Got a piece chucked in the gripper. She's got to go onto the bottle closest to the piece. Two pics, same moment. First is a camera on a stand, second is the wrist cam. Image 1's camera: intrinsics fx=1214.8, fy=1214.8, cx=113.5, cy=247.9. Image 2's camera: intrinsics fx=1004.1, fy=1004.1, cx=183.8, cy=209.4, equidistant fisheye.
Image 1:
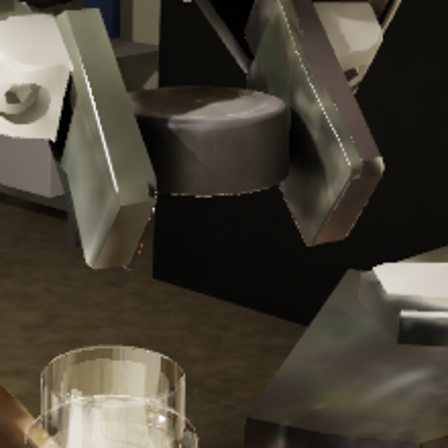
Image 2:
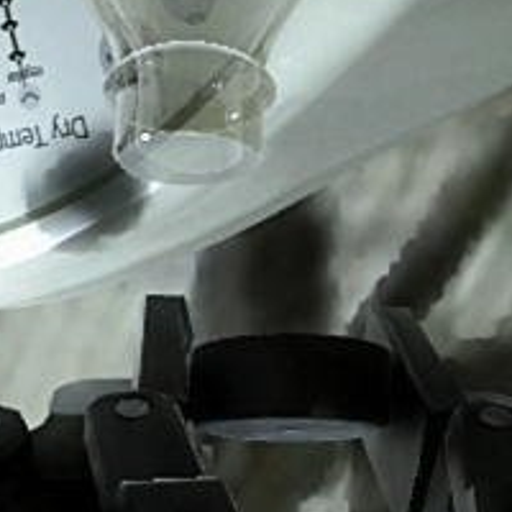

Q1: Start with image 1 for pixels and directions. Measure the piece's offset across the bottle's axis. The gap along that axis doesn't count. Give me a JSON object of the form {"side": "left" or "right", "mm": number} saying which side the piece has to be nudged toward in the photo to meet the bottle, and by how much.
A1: {"side": "left", "mm": 13}
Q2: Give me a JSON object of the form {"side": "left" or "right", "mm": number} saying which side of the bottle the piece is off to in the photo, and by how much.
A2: {"side": "right", "mm": 13}
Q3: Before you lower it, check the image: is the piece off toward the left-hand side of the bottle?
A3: No
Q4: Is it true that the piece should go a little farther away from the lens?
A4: No
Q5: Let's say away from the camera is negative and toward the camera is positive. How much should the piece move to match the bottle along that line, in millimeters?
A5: +10 mm
